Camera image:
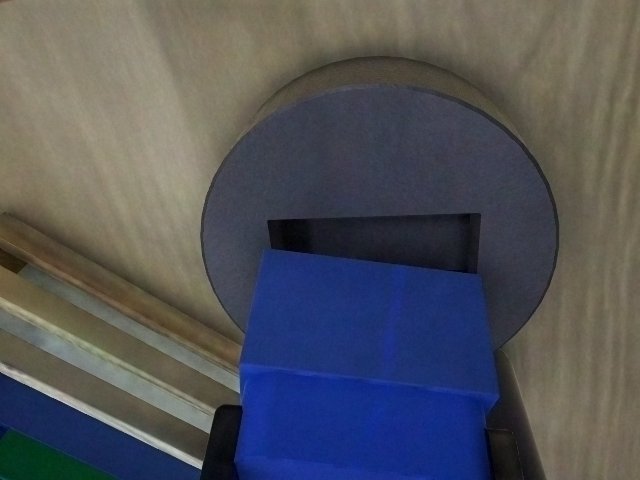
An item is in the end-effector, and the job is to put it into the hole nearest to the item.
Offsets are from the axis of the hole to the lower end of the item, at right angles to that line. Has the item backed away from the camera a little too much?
Yes
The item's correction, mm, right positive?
2.5 mm
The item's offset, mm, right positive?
-2.5 mm
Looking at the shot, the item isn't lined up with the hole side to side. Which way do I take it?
Right
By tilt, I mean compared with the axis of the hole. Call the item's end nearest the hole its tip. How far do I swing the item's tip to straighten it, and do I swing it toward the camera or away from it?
15°, away from the camera
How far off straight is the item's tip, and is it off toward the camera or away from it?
15°, toward the camera
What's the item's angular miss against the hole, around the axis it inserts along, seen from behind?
11 degrees clockwise
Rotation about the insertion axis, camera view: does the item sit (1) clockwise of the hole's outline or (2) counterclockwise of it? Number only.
1
